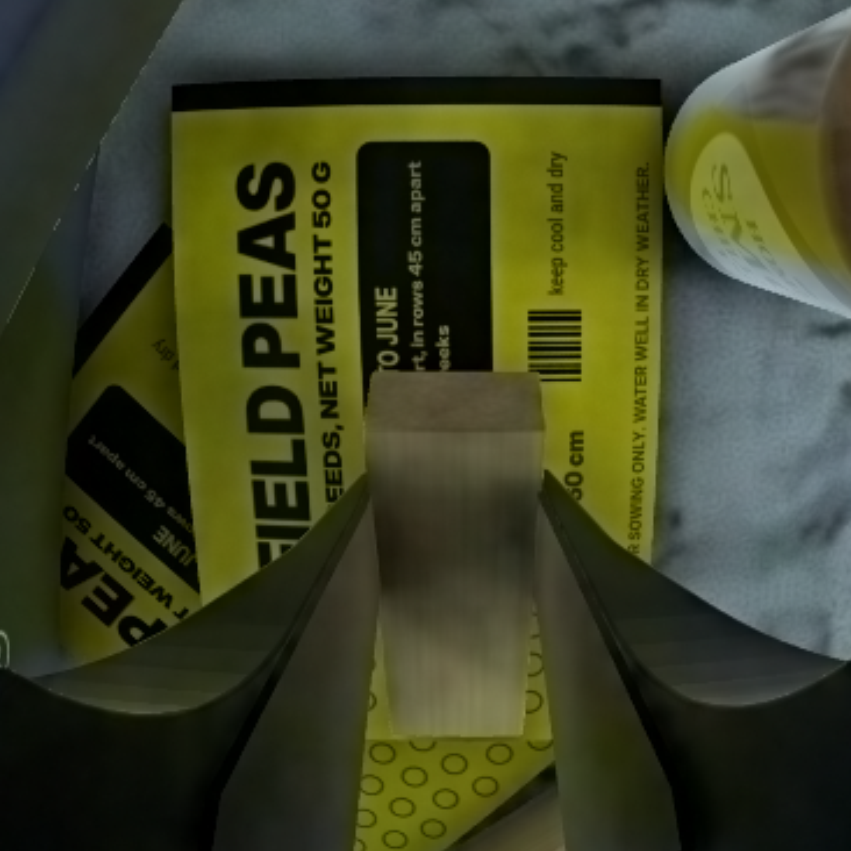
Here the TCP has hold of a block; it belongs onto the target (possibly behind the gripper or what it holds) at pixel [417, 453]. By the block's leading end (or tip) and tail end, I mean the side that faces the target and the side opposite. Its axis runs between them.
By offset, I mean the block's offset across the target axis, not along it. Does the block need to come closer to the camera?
Yes.

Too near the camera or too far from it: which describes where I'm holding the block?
Too far from it.

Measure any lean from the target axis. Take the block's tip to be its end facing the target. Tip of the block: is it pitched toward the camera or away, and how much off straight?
Toward, 22°

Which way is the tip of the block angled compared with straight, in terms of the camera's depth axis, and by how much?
Toward the camera, 22°

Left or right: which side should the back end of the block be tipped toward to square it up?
Left

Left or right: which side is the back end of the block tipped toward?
Right

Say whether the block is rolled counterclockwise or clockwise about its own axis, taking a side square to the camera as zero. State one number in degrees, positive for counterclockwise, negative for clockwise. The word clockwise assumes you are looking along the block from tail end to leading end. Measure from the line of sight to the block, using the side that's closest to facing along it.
1

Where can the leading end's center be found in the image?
(456, 549)

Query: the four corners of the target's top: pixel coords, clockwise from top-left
(168, 111), (661, 99), (639, 737), (216, 732)

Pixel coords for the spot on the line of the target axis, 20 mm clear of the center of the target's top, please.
(411, 482)

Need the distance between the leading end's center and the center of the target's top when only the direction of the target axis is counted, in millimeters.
39.1

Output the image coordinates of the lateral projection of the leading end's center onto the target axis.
(403, 517)

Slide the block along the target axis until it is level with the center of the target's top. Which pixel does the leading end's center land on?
(460, 479)
